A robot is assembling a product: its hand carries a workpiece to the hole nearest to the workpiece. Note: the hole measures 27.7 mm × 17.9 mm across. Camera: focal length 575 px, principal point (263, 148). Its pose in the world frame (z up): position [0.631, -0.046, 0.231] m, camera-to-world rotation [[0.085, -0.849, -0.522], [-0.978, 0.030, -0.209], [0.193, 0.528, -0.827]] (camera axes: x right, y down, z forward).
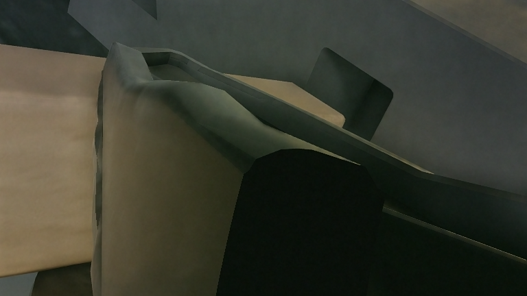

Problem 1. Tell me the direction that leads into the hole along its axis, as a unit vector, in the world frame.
[-0.22, -0.81, -0.54]

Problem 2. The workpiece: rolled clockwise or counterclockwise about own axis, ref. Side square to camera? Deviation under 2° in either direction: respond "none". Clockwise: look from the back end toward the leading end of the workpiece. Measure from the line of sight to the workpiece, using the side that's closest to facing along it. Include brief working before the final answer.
Across its leading end, its midline runs from (270, 208) to (319, 98)
Square to the camera, that would run from (295, 219) to (292, 91)
So it's rolled about 31° clockwise
So: Clockwise

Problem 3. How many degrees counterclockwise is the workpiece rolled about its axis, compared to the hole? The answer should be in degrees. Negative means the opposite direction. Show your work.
Across its leading end, its midline runs from (270, 208) to (319, 98)
Matched to the hole, that would run from (267, 205) to (323, 100)
So it's rolled about 4° counterclockwise
So: 4

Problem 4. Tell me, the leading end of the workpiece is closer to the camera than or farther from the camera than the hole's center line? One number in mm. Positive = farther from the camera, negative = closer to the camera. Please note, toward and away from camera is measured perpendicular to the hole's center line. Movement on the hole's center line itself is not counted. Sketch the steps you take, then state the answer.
Leading end at (294, 155), hole at (328, 130)
Gap along the axis ≈ 4.1 mm
Pushed straight in, it lands at (306, 152)
Its miss has a component of 25.4 px farther from the camera
Scale that way ≈ 4.0 px/mm
Offset = 25.4 / 4.0 = 6.4 mm
So: 6.4

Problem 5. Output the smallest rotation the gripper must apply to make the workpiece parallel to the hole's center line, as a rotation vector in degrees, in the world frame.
[2, -4, 5]

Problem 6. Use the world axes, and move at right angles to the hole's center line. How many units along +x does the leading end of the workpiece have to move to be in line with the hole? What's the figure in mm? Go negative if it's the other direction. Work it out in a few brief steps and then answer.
Move down in the image ≈ -3.6 mm, along [-0.81, -0.15, 0.56]
Move farther from the camera ≈ -6.4 mm, along [-0.54, 0.56, -0.63]
x: -3.6 × -0.81 + -6.4 × -0.54 = 6.4 mm
So: 6.4

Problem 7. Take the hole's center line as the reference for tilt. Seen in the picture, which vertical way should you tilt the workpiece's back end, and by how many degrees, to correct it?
Down, 7°

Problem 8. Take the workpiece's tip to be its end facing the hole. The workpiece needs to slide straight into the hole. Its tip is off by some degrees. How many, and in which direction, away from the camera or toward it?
2 degrees, away from the camera.
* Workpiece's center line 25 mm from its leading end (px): (198, 157)
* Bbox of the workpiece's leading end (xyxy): [246, 80, 349, 230]
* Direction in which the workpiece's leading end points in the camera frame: [0.67, 0.00, 0.74]
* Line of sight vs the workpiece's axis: 39°
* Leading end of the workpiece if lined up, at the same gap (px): (315, 132)
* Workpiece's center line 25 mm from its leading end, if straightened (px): (198, 175)
